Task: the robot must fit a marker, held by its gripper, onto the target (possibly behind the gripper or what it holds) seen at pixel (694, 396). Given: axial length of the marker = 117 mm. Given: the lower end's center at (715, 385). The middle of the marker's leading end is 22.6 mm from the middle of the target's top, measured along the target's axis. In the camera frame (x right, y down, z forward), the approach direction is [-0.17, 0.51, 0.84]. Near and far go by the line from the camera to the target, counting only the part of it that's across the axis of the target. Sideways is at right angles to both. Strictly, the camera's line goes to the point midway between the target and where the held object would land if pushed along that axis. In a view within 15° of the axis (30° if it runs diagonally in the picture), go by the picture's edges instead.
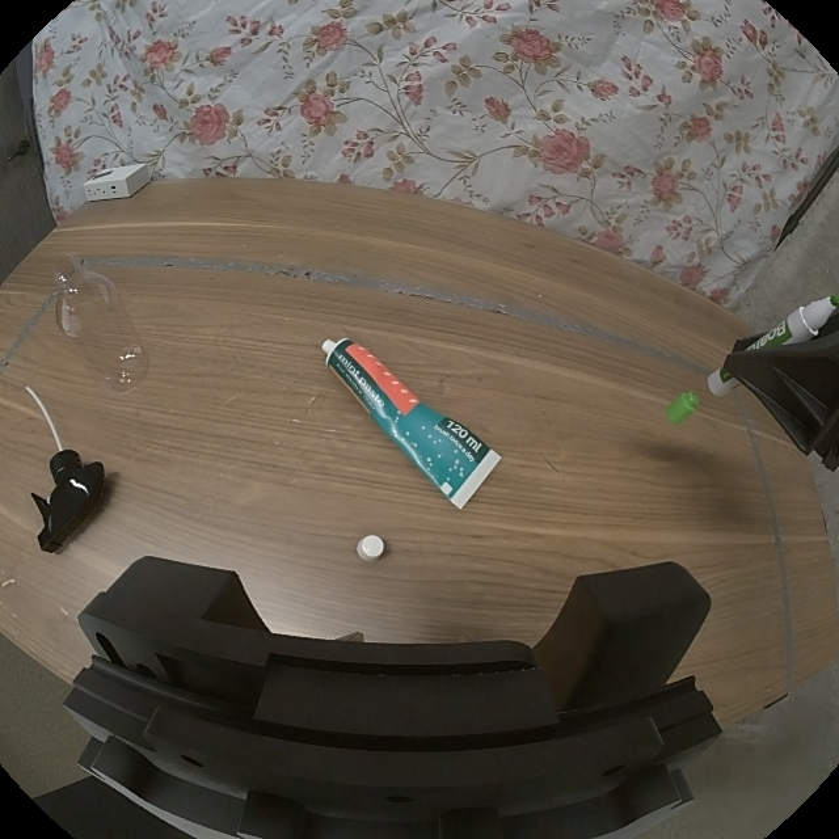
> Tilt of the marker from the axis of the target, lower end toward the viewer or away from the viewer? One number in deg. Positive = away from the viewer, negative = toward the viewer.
14
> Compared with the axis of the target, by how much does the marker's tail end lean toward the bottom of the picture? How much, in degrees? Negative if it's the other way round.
7
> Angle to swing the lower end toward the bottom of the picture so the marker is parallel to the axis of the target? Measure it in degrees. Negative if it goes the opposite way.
7
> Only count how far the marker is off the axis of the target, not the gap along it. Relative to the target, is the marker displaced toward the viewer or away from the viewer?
Toward the viewer
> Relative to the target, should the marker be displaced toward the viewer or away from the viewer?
Away from the viewer
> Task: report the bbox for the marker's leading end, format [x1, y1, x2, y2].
[707, 374, 723, 397]
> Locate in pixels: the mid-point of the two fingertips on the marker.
(729, 353)
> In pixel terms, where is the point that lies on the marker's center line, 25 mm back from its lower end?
(738, 371)
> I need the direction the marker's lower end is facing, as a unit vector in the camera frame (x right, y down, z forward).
[-0.02, 0.32, 0.95]
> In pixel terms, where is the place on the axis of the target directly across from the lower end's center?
(713, 379)
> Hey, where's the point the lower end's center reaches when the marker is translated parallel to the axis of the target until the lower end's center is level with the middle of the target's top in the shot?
(696, 403)
